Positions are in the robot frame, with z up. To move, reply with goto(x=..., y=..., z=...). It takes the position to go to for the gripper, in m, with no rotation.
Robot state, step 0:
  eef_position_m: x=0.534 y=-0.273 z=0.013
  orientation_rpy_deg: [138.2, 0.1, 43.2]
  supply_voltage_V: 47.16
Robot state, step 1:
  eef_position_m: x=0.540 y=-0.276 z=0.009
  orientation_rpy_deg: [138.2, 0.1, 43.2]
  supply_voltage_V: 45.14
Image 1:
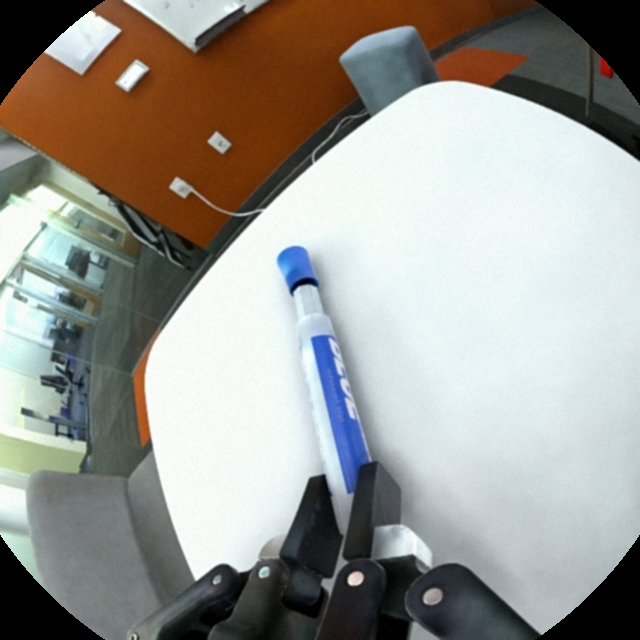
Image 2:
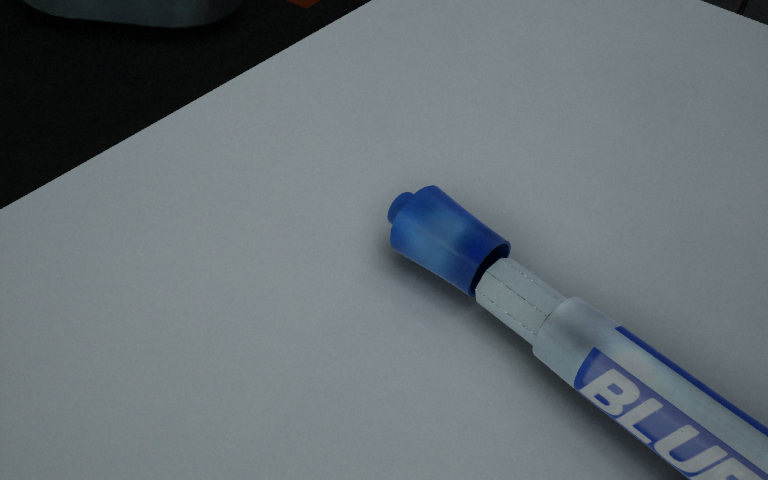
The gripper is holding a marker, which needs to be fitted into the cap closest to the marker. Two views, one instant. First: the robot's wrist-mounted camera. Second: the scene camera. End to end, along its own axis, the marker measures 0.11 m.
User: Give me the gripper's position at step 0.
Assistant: x=0.534 y=-0.273 z=0.013
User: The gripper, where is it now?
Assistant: x=0.540 y=-0.276 z=0.009
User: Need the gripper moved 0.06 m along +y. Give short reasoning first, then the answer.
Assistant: Now at x=0.540 y=-0.276 z=0.009
Move by x=0.000 y=0.060 z=0.000
x: 0.540 + 0.000 = 0.540
y: -0.276 + 0.060 = -0.216
z: 0.009 + 0.000 = 0.009
Answer: goto(x=0.540, y=-0.216, z=0.009)
